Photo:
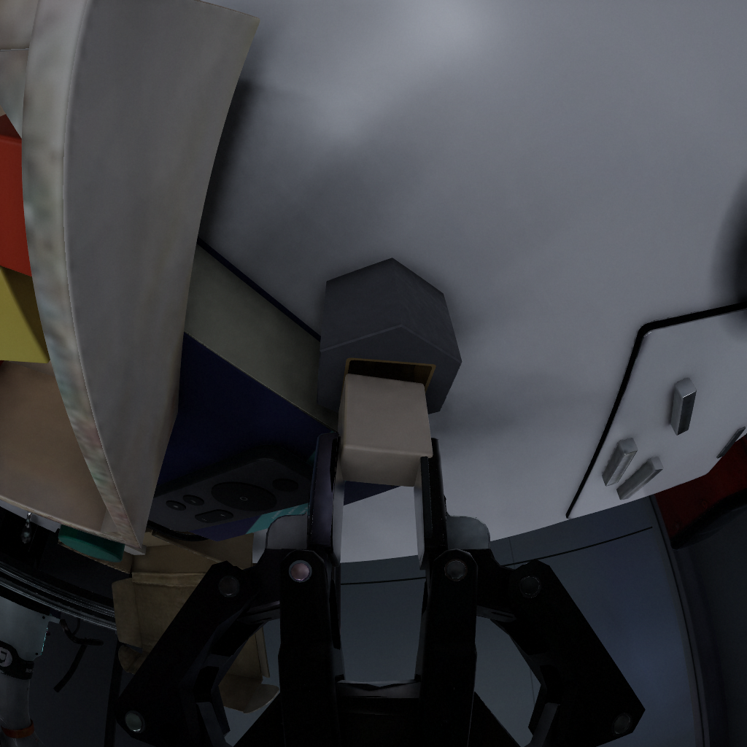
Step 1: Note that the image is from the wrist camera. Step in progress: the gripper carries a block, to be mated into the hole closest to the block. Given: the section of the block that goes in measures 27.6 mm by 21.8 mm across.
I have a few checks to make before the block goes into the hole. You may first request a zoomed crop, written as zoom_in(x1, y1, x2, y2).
zoom_in(280, 360, 440, 520)
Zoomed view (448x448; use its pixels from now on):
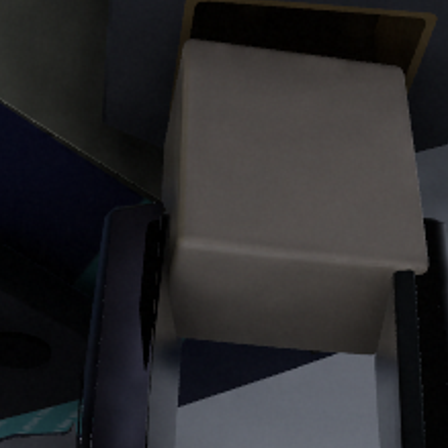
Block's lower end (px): (279, 105)
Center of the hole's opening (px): (297, 70)
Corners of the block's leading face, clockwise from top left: (184, 33), (405, 63), (361, 167), (164, 143)
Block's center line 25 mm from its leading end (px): (276, 275)
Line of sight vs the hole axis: 50 deg
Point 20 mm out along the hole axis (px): (306, 200)
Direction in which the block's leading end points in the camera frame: [0.02, -0.73, 0.68]
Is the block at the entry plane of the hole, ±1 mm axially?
No
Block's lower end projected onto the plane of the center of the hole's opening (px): (277, 79)
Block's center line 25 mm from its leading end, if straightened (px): (288, 276)
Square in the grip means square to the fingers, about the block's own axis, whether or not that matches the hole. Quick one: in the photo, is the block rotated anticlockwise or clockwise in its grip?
It's rotated clockwise in its grip.
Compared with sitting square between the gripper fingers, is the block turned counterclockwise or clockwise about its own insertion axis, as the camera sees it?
Clockwise
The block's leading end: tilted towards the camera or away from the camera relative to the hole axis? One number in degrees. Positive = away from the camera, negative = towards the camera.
1
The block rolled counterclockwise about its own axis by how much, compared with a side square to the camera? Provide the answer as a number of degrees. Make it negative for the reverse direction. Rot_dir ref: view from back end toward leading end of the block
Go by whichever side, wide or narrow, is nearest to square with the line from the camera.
-10
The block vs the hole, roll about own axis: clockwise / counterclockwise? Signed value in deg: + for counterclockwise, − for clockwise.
-2
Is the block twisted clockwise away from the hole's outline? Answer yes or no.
Yes
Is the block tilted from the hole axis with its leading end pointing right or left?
Right
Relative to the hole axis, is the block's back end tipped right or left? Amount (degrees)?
Left, 3 deg
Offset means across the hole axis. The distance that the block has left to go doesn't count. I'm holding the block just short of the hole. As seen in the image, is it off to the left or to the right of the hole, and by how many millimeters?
To the left, 2.6 mm
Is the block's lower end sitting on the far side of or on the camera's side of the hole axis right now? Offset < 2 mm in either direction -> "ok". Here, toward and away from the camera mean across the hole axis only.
ok
